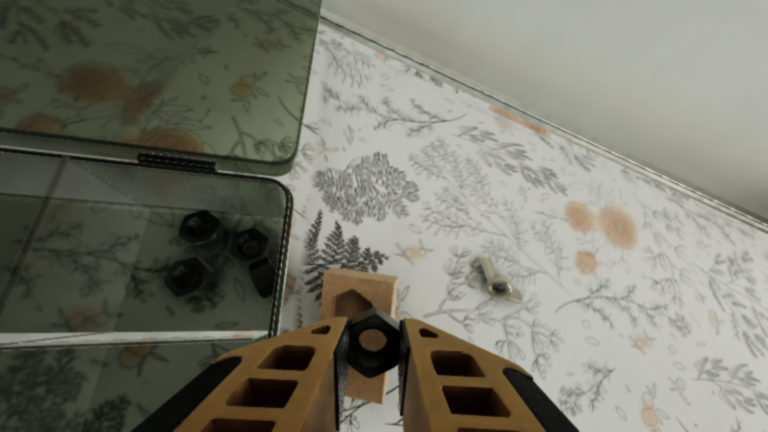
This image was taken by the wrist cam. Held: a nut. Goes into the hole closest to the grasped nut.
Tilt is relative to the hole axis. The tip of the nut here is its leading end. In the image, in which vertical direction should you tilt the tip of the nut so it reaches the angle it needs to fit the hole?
Up

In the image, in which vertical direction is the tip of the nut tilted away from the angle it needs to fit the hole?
Down

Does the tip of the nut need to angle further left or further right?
Further right

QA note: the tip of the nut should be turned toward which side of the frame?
Right

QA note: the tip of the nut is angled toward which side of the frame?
Left

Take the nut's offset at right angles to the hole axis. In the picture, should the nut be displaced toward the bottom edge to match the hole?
Yes

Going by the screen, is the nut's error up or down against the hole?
The error is up on the screen.

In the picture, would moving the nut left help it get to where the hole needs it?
Yes

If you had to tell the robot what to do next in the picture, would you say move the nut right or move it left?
I'd say move it left.
